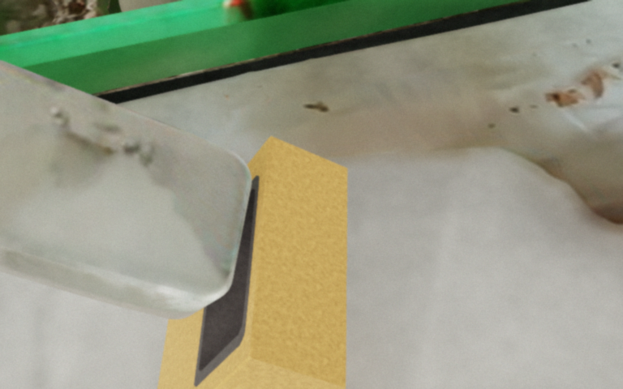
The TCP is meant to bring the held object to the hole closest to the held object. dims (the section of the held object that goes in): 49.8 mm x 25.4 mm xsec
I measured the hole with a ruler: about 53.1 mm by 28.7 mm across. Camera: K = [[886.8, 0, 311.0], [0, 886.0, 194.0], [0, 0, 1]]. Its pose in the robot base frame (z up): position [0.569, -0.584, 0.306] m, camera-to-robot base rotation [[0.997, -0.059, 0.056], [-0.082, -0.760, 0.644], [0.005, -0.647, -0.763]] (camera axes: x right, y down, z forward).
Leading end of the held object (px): [226, 242]
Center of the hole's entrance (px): [227, 276]
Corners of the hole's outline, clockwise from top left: [256, 184], [241, 330], [198, 373], [216, 232]
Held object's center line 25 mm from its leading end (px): [150, 216]
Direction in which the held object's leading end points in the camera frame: [0.86, 0.33, 0.38]

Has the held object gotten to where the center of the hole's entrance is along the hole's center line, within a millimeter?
No
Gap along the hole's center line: 3.8 mm
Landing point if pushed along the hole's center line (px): [238, 246]

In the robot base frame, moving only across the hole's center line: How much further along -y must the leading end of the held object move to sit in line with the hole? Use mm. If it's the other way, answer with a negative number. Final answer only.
7.5

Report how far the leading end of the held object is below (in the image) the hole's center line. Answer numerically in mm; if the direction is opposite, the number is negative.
-9.5

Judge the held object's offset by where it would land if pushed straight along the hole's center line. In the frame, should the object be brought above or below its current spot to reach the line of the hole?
Below

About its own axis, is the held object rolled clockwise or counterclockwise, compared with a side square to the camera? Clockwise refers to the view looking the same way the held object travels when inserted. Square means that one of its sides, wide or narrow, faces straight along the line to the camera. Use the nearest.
Counterclockwise

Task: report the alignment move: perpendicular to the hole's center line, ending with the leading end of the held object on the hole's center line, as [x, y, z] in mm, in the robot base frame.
[-3.6, -7.5, -4.7]

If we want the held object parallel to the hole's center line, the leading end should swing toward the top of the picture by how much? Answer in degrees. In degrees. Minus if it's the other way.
-0.9

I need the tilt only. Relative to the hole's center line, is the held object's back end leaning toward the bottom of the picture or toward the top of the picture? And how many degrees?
Down, 0.9 deg

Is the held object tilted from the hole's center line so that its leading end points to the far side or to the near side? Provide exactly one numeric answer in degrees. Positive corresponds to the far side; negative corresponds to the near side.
0.7

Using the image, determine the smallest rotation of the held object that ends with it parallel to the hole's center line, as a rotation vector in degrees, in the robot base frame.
[-1, 0, -1]

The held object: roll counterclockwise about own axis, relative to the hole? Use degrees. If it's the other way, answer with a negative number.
-14.5
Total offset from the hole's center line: 9.6 mm
